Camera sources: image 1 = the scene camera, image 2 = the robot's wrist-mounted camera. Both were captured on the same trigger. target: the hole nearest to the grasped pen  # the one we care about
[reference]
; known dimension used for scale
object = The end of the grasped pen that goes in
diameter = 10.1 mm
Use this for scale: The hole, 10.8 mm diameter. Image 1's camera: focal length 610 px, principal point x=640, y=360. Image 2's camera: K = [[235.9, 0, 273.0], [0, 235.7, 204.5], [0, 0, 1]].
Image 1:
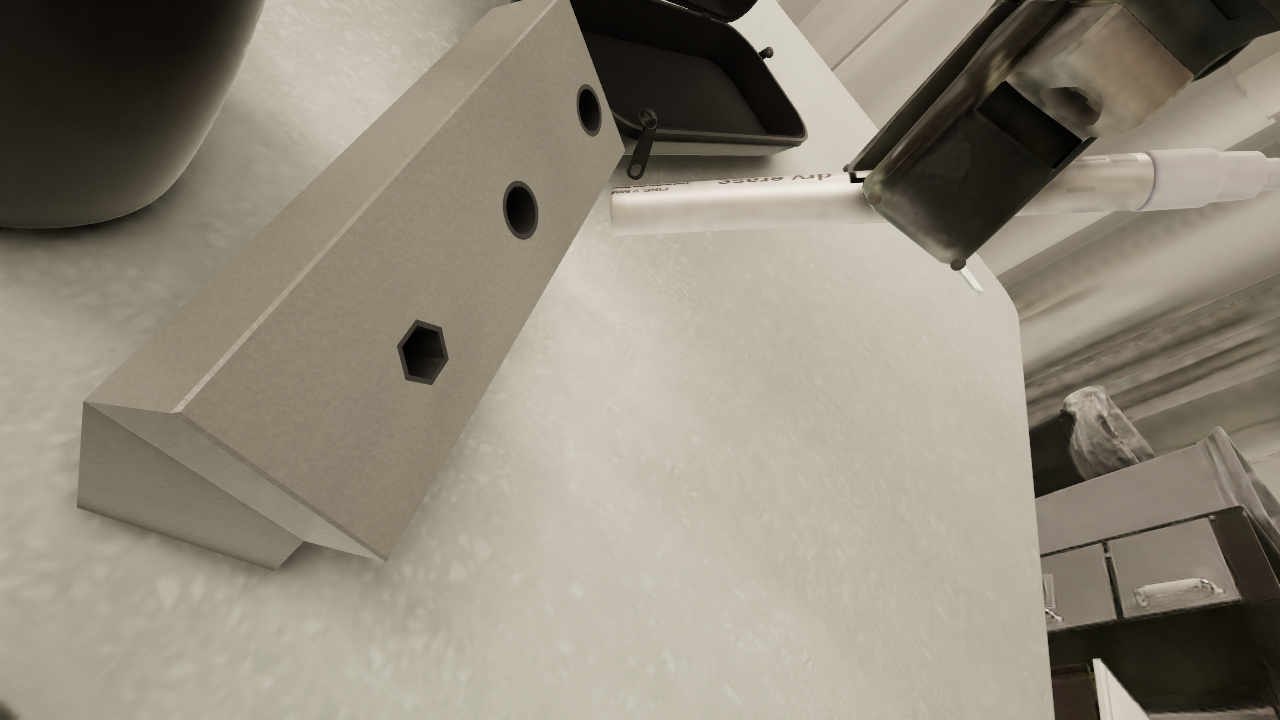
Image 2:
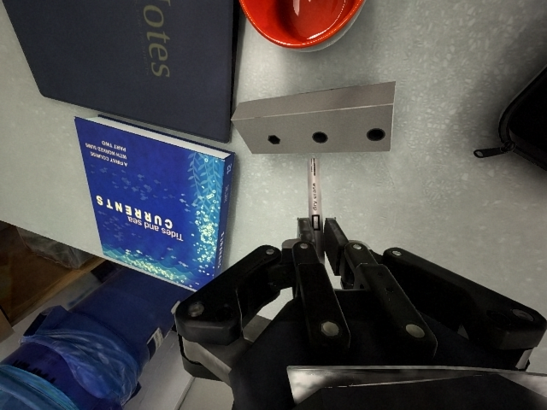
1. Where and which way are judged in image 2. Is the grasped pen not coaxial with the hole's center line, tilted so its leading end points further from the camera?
no

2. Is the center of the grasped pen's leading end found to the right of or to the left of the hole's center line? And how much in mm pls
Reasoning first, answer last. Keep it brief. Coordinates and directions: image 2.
Leading end at x=313, y=161, hole at x=319, y=137
Gap along the axis ≈ 24.0 mm
Pushed straight in, it lands at x=319, y=139
Its miss has a component of 0.2 px to the left
Scale that way ≈ 1.19 px/mm
Offset = 0.2 / 1.19 = 0.2 mm
Answer: left, 0.2 mm

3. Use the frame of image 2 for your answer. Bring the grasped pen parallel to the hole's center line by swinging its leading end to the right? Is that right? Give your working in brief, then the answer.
Leading end at x=313, y=161
50 mm back along its center line: x=315, y=220
If it were straight, that would be at x=298, y=215
The difference has a component of 18.2 px to the right
At about 1.39 px/mm, that's 18.2 / 1.39 = 13.1 mm
Its back end leans asin(13.1 / 50) = 15° that way, so its leading end points to the left
Answer: yes

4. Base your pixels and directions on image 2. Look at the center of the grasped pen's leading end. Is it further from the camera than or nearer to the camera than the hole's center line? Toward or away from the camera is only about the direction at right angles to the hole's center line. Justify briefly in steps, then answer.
Image 2: leading end at x=313, y=161, hole at x=319, y=137
Image 1: leading end at x=614, y=211, hole at x=521, y=210
Let g be the gap along the axis, d the offset away from image 2's camera, and s the offset to the right in image 2
s ≈ -0.2 mm
In image 2 it looks 18.8 mm out along the axis: 0.73 g + 0.68 d = 18.8
In image 1 it looks 1.8 mm across the axis (down is positive): 0.98 d - 0.21 s = 1.8
Solving: g = 24.1 mm, d = 1.8 mm
Answer: further
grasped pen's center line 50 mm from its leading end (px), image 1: x=859, y=197
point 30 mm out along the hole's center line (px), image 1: x=638, y=200
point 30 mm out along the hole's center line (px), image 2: x=312, y=165
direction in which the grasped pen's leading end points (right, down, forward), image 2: [0.02, -0.93, 0.36]
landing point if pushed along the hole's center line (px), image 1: x=522, y=218
